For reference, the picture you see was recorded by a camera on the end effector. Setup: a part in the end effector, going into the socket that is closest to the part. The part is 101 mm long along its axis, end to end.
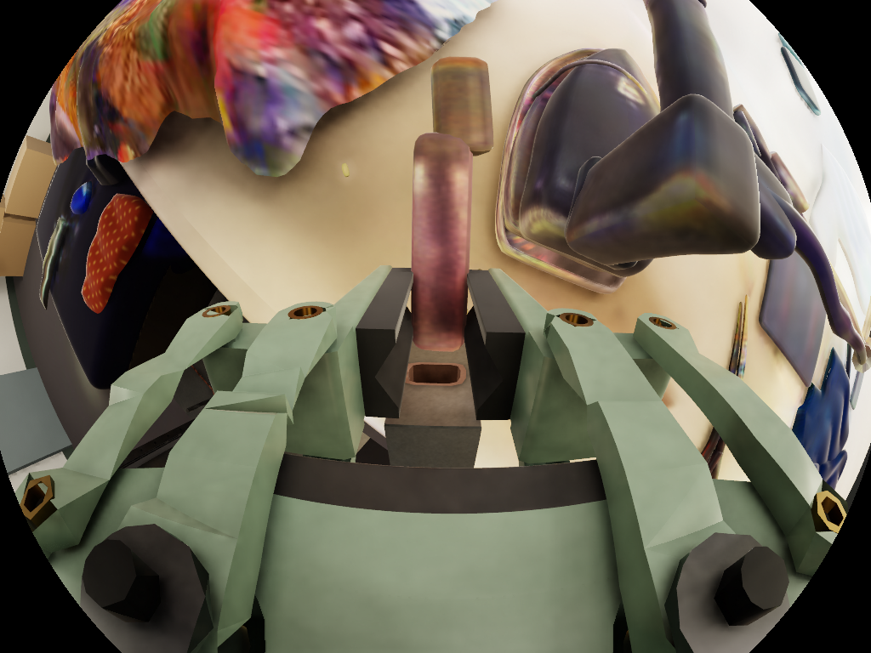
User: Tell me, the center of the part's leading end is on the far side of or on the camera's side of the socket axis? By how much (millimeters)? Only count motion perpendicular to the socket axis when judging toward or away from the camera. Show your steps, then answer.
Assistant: Leading end at [439, 349], socket at [434, 373]
Gap along the axis ≈ 19.1 mm
Pushed straight in, it lands at [438, 389]
Its miss has a component of 15.9 px towards the camera
Scale that way ≈ 1.7 px/mm
Offset = 15.9 / 1.7 = 9.4 mm
Final answer: 9.4 mm to the camera's side

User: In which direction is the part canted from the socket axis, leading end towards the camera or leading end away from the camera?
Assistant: Towards

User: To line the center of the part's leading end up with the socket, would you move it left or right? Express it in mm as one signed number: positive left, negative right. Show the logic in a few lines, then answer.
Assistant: Leading end at [439, 349], socket at [434, 373]
Gap along the axis ≈ 19.1 mm
Pushed straight in, it lands at [438, 389]
Its miss has a component of 4.3 px right
Scale that way ≈ 2.53 px/mm
Offset = 4.3 / 2.53 = 1.7 mm
Final answer: 1.7

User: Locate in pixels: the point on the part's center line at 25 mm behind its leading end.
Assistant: [441, 278]

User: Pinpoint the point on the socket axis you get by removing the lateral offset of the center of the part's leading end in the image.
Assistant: [435, 334]

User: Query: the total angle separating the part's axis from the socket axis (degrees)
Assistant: 14
